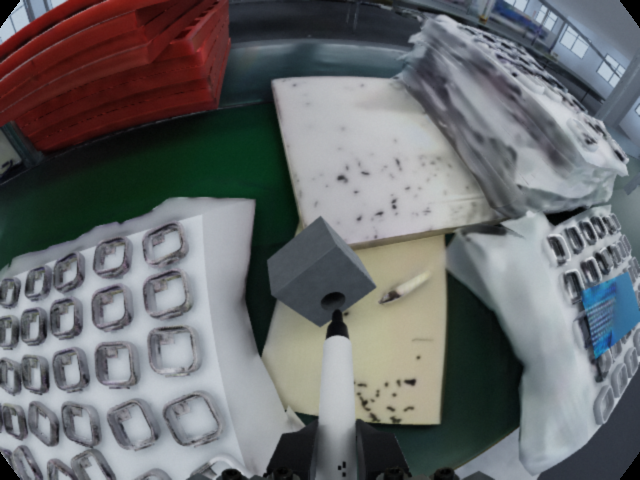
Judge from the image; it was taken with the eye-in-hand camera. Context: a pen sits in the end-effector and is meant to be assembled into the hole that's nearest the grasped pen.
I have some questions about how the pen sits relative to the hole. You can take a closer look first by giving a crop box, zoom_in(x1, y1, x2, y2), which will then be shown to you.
zoom_in(270, 250, 410, 390)
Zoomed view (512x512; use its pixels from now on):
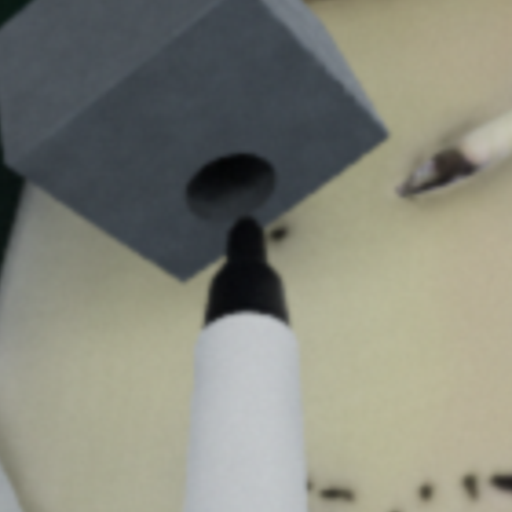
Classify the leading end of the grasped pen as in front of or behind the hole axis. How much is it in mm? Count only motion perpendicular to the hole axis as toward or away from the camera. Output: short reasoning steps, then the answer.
Leading end at (246, 220), hole at (231, 188)
Gap along the axis ≈ 10.9 mm
Pushed straight in, it lands at (231, 182)
Its miss has a component of 6.3 px toward the viewer
Scale that way ≈ 3.36 px/mm
Offset = 6.3 / 3.36 = 1.9 mm
Answer: in front, 1.9 mm
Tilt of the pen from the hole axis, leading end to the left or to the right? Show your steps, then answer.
Leading end at (246, 220)
50 mm back along its center line: (246, 428)
If it were straight, that would be at (332, 437)
The difference has a component of 75.4 px to the left
At about 6.47 px/mm, that's 75.4 / 6.47 = 11.7 mm
Its back end leans asin(11.7 / 50) = 14° that way, so its leading end points to the right
Answer: right
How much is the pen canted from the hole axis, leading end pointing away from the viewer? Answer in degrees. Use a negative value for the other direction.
11
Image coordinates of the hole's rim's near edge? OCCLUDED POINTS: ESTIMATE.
(219, 158)
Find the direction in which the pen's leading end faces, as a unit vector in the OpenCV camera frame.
[0.05, -0.43, 0.90]
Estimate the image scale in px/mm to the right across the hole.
5.0
